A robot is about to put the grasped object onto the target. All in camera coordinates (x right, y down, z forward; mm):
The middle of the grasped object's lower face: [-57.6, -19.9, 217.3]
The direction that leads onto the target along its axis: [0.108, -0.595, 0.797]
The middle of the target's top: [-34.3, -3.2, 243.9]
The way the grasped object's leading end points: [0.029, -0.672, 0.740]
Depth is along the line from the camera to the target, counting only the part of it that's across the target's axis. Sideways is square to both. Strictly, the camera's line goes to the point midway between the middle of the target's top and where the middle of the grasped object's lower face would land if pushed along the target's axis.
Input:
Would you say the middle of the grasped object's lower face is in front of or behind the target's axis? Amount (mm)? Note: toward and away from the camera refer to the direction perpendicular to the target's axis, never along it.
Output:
in front, 16.1 mm
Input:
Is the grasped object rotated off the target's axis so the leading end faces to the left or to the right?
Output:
left
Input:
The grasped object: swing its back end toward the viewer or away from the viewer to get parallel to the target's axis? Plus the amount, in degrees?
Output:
toward, 3°
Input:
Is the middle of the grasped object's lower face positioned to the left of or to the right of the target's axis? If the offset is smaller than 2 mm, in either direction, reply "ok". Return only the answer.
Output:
left
